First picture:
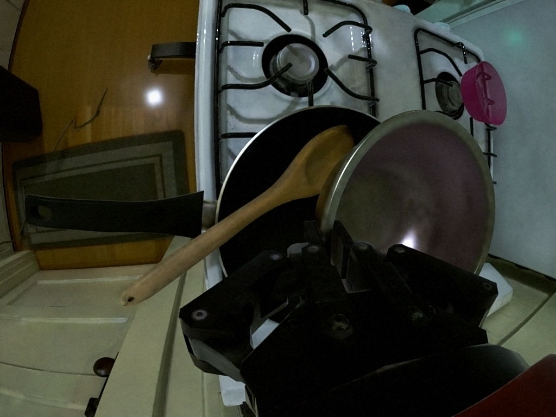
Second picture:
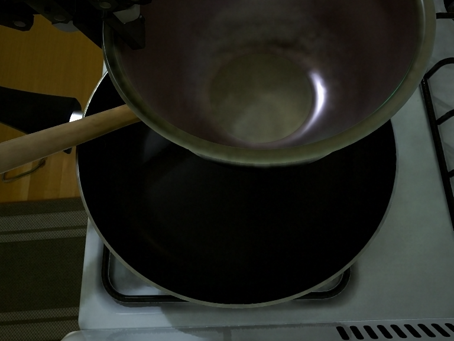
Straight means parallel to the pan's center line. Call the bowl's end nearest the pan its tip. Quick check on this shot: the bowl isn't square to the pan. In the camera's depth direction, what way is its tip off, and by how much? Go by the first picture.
Away from the camera, 3°
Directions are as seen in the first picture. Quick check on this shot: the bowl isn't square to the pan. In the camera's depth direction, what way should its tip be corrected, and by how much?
Toward the camera, 3°
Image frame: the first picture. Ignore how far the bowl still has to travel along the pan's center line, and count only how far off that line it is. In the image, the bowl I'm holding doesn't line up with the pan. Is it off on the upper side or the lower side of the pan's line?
upper
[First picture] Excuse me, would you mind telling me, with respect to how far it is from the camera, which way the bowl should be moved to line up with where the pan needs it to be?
Nearer the camera
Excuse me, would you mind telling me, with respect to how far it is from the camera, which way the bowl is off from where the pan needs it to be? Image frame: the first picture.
Too far from the camera
